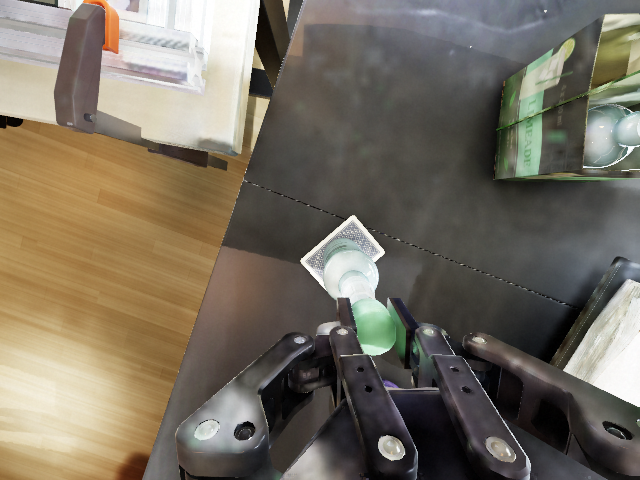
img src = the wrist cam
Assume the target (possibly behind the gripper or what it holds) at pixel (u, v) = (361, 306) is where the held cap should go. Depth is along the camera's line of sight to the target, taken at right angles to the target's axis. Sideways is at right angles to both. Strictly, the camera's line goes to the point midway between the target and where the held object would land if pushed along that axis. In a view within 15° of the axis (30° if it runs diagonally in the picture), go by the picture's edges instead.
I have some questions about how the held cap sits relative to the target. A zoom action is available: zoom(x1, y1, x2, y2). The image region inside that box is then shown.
zoom(320, 260, 420, 360)
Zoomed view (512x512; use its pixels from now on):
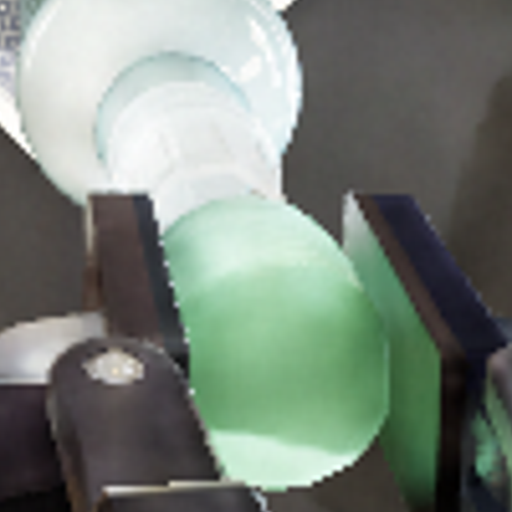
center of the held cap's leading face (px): (240, 295)
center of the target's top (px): (214, 235)
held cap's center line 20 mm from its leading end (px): (273, 368)
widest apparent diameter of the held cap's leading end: 208 px
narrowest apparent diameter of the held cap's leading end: 199 px
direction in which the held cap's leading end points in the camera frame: [0.00, -0.10, 1.00]
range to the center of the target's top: 18.8 cm
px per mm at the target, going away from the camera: 7.3
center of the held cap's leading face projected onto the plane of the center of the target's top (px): (222, 248)

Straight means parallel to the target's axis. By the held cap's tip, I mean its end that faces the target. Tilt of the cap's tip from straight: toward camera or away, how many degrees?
Away, 3°

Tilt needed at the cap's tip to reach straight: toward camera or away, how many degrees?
Toward, 3°
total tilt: 3°
